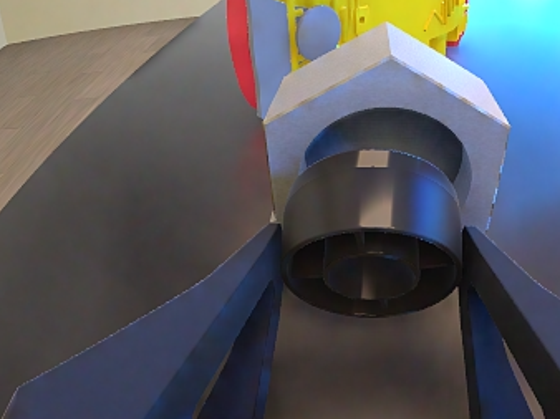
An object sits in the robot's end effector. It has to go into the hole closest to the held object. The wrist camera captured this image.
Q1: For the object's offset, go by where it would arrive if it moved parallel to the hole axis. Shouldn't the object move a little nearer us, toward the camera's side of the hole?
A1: Yes
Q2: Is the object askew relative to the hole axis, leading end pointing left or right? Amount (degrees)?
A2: 1° right
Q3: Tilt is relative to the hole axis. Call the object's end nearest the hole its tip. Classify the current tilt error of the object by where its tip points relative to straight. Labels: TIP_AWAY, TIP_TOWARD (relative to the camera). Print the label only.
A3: TIP_TOWARD
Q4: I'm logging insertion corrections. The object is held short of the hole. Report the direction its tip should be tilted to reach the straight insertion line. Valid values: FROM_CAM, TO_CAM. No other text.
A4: FROM_CAM
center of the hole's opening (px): x=385, y=185
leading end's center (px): x=372, y=208
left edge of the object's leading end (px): x=288, y=208
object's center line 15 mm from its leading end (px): x=371, y=254
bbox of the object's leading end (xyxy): [288, 146, 456, 255]
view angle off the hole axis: 37°
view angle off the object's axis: 51°
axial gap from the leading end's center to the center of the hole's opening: 5.1 mm
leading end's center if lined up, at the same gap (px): x=386, y=197
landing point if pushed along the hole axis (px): x=372, y=197
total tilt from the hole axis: 11°
